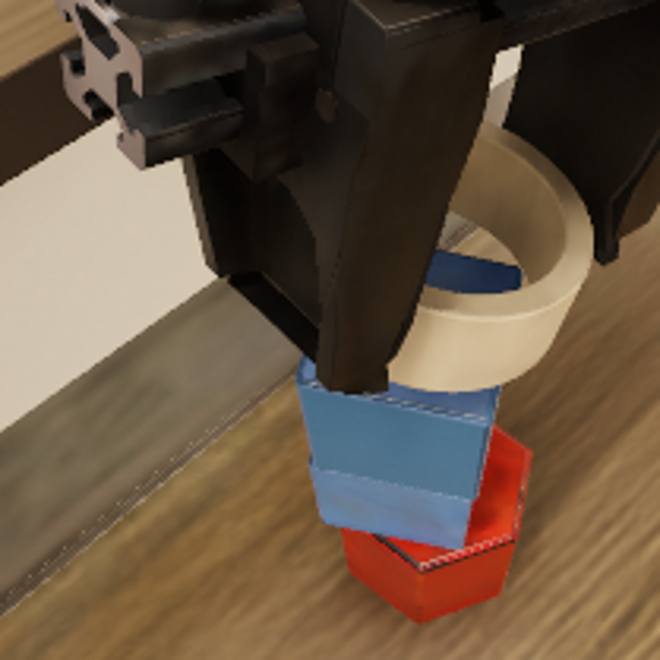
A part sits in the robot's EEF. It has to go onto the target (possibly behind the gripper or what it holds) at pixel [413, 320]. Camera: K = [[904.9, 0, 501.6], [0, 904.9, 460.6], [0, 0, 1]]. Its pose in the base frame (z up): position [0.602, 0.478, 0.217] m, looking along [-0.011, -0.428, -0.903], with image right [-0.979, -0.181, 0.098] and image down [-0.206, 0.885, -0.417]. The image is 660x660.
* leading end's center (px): (425, 281)
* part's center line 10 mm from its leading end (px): (441, 230)
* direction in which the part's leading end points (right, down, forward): [-0.29, 0.54, 0.79]
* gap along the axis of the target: 7.6 mm
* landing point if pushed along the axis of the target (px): (424, 311)
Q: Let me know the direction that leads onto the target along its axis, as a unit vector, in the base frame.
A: [0.00, 0.00, -1.00]
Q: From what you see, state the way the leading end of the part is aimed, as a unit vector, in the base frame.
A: [0.16, 0.19, -0.97]
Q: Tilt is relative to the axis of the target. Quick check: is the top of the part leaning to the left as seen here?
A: No.
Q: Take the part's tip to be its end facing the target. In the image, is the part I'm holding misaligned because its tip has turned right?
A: No
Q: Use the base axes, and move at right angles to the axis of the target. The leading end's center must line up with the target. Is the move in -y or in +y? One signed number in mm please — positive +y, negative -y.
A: 2.1
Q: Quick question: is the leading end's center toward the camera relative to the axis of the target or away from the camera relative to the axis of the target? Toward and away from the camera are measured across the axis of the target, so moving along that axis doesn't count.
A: away
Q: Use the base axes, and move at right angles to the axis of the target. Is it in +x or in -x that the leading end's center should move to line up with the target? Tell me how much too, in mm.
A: +x, 1.2 mm
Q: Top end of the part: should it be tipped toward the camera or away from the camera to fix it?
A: toward
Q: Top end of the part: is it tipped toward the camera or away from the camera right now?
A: away
